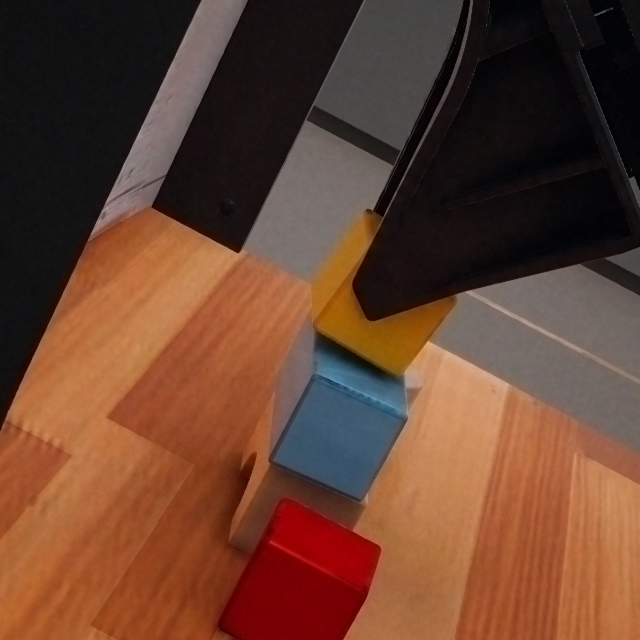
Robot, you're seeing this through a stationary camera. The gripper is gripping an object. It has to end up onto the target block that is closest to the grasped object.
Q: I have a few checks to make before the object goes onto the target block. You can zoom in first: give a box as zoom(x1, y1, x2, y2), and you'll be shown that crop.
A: zoom(240, 190, 510, 460)
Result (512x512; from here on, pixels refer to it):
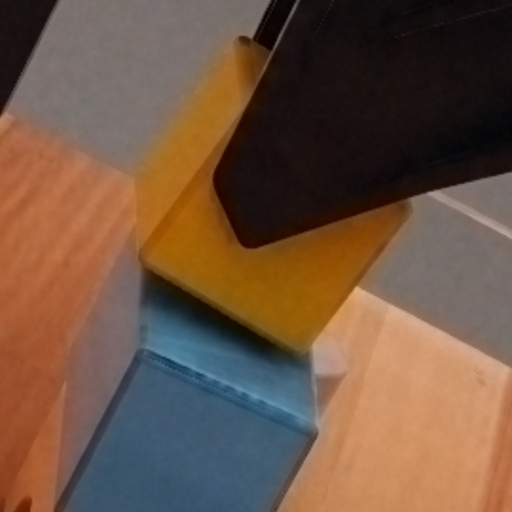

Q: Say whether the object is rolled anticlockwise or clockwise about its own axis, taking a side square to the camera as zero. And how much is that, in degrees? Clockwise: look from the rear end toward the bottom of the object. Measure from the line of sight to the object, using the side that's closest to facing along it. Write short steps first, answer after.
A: Across its bottom, its midline runs from [131, 220] to [294, 318]
Square to the camera, that would run from [134, 211] to [293, 328]
So it's rolled about 16° anticlockwise
=> Anticlockwise, 16 degrees

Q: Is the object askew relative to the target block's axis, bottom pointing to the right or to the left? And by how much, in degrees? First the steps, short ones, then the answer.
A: Bottom at [213, 270]
10 mm back along its center line: [251, 218]
If it were straight, that would be at [243, 213]
The difference has a component of 9.7 px to the right
At about 6.79 px/mm, that's 9.7 / 6.79 = 1.4 mm
Its rear end leans asin(1.4 / 10) = 8° that way, so its bottom points to the left
=> Left, 8 degrees
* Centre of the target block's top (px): [229, 309]
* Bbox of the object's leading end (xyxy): [129, 180, 301, 363]
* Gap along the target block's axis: 4.4 mm
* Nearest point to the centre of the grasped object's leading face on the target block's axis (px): [242, 284]
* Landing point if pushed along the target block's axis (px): [200, 294]
